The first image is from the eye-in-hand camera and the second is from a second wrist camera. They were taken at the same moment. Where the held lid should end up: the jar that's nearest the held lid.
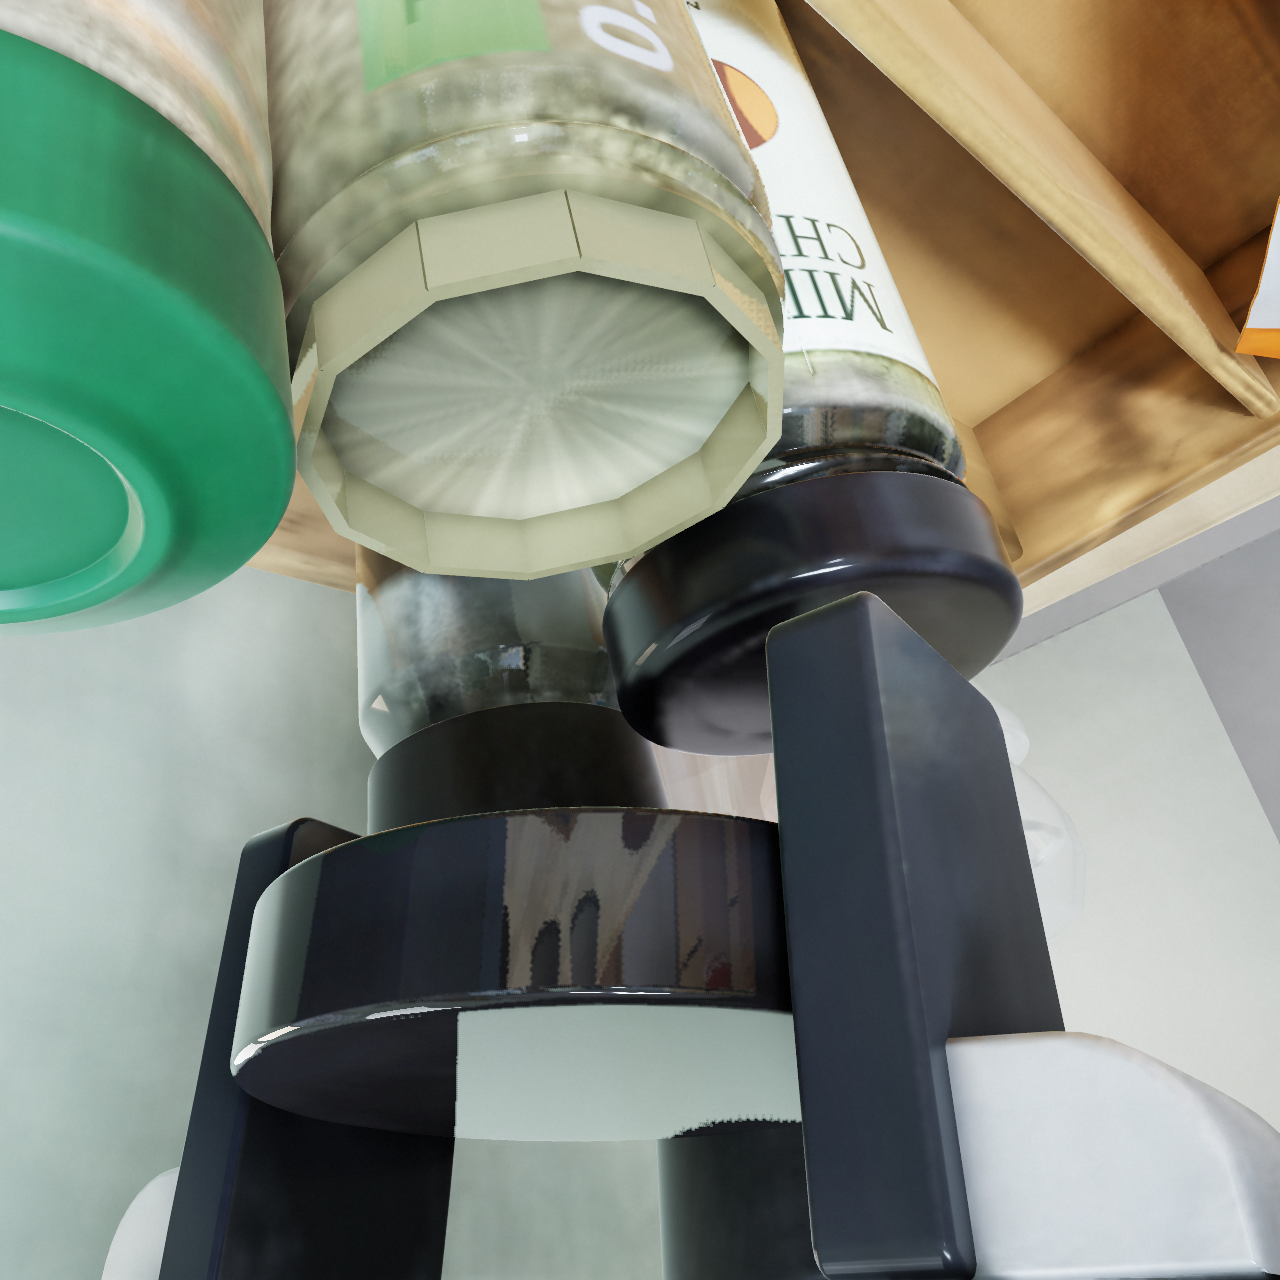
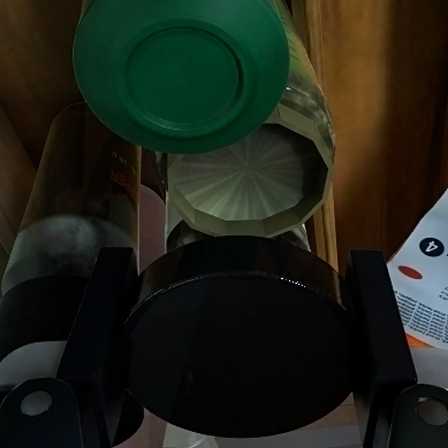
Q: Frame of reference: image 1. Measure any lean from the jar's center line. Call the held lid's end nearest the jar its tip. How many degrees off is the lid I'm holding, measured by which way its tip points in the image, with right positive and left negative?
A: 10°
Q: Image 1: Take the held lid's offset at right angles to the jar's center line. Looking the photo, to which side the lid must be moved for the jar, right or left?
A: Right
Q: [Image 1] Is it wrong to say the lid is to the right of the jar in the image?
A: Yes
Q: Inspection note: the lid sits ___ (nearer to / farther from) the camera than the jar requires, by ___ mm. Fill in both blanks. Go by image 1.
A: Farther from, 5.3 mm
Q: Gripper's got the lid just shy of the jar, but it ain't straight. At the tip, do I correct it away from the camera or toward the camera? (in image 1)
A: Toward
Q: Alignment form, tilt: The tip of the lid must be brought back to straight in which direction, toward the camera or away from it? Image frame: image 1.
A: The tip must be brought back 4° toward the camera.
